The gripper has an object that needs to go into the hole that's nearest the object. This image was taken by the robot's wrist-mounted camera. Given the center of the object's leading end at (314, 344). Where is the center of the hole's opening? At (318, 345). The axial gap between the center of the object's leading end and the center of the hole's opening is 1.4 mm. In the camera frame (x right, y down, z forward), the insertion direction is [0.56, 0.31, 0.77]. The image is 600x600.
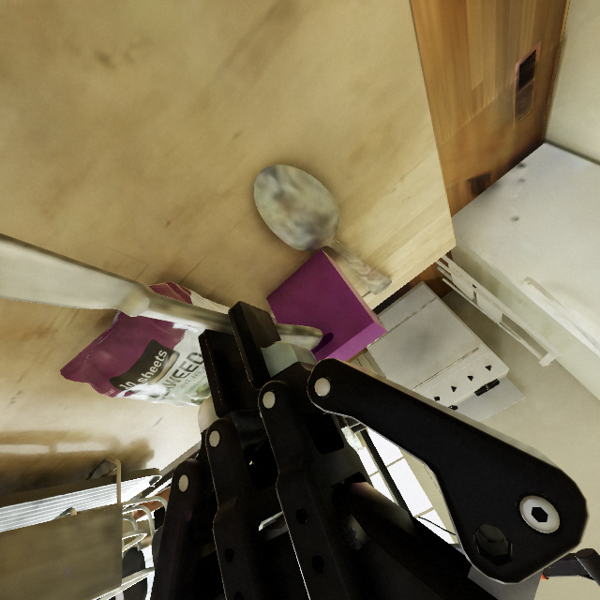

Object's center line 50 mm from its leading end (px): (268, 333)
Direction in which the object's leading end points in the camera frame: [0.53, 0.25, 0.81]
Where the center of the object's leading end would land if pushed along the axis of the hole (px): (315, 345)

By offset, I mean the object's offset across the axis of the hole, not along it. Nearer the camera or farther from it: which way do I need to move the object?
Nearer the camera.

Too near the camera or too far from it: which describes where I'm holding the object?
Too far from it.

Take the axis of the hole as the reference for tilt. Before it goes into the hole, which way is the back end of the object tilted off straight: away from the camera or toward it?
The back end is tilted 3.3° toward the camera.

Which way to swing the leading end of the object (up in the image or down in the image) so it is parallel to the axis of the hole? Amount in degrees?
Down, 3.2 deg

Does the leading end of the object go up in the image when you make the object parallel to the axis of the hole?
No
